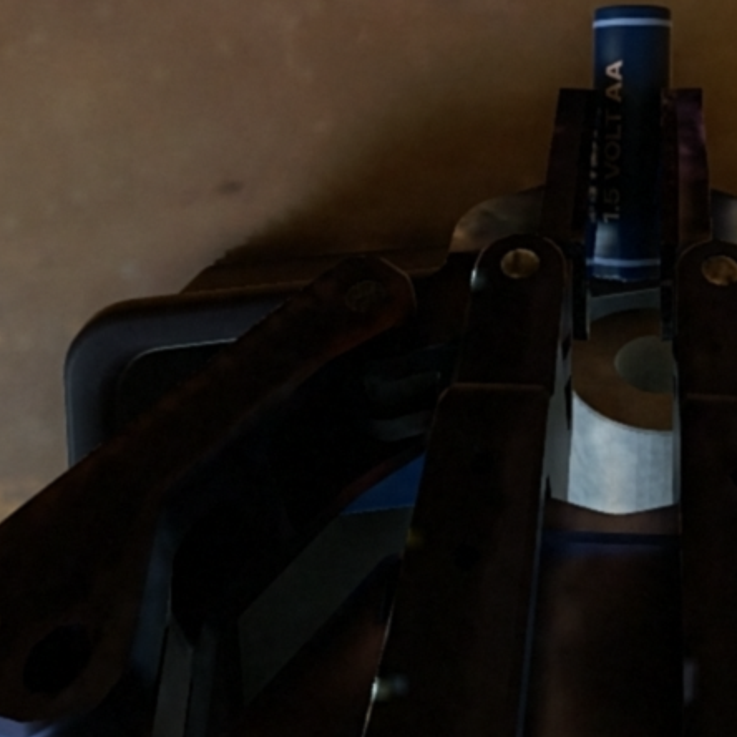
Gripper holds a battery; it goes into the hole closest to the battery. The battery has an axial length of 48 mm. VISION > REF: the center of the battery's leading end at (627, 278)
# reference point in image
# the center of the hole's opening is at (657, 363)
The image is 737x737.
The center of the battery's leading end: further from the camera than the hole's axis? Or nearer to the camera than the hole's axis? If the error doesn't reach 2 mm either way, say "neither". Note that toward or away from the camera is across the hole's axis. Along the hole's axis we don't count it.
neither

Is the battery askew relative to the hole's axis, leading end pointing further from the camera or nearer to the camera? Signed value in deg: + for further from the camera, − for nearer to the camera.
-20

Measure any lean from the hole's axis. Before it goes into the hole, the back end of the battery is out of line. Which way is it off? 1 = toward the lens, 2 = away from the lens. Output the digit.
2

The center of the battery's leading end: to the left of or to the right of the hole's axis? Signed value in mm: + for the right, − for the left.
-5.7

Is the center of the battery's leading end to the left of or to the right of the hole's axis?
left

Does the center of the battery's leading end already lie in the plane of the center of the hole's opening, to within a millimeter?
no
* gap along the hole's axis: 17.2 mm
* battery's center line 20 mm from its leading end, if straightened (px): (628, 175)
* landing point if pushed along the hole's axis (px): (625, 361)
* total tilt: 20°
